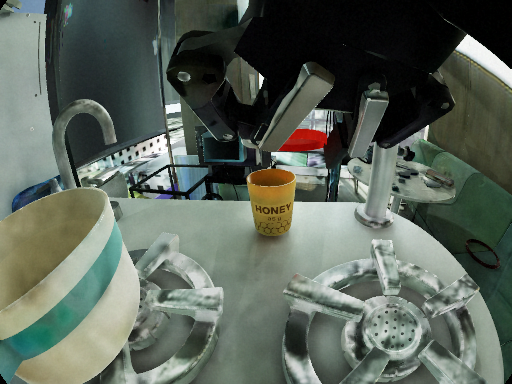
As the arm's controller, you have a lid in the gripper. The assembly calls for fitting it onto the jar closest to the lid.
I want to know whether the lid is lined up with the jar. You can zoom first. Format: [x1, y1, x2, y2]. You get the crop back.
[210, 90, 390, 270]
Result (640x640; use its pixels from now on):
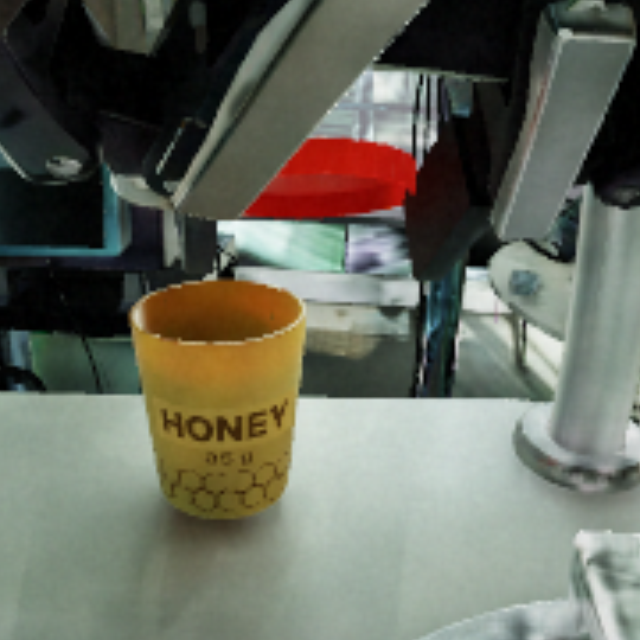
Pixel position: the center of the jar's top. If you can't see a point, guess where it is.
(217, 308)
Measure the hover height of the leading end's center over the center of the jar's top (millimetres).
30.0 mm
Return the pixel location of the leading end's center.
(309, 199)
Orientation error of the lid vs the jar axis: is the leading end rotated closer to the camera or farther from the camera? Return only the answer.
Closer
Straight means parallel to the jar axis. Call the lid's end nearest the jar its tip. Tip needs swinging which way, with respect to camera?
Away from the camera.
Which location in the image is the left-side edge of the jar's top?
(129, 308)
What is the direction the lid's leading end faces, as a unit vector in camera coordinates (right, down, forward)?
[0.02, 1.00, 0.00]
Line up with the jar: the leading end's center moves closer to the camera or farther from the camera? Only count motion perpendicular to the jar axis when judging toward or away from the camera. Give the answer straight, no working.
Farther
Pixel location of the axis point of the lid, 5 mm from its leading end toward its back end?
(308, 177)
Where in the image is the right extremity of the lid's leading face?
(417, 198)
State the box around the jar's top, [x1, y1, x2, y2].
[128, 278, 307, 344]
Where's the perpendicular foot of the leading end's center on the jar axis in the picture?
(213, 192)
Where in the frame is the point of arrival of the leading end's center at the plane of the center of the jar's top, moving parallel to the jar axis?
(308, 320)
